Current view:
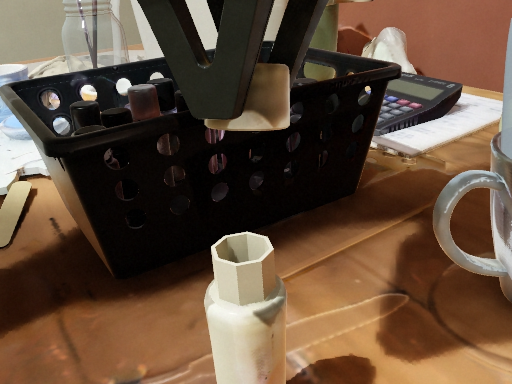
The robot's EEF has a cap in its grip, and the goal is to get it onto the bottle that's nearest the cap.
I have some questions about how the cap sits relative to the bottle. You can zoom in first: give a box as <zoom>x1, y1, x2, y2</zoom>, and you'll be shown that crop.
<zoom>130, 20, 410, 300</zoom>
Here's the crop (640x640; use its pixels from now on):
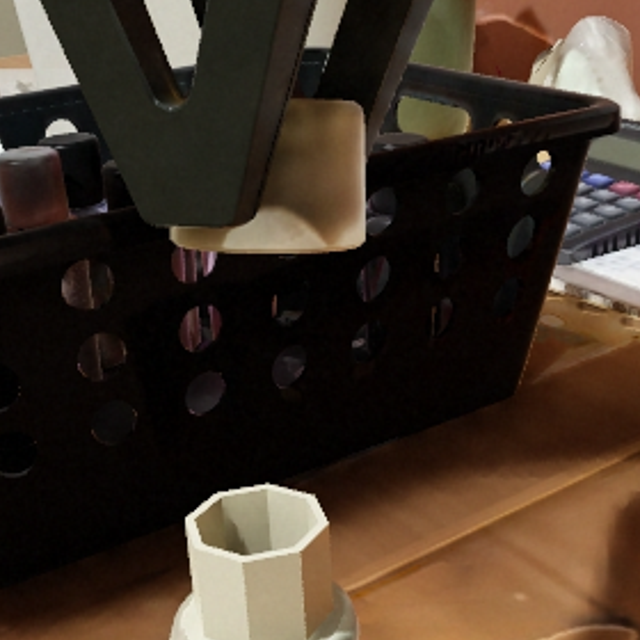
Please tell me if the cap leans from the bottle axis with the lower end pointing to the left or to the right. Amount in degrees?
4° left
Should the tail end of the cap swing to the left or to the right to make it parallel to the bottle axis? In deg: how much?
4° left
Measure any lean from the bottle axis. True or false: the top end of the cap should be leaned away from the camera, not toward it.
False
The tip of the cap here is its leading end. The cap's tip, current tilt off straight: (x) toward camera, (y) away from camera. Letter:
x
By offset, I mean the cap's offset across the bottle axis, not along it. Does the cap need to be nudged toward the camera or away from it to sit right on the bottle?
Toward it
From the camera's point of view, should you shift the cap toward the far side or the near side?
The near side
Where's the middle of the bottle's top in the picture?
(256, 520)
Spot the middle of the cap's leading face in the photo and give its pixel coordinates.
(268, 246)
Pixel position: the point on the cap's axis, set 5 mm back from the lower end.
(268, 210)
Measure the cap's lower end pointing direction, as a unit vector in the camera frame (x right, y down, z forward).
[0.00, 0.98, 0.20]
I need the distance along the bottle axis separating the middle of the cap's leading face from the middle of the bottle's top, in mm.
44
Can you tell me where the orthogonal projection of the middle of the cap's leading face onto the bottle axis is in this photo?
(233, 252)
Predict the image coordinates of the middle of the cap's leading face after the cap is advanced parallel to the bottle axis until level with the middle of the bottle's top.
(287, 513)
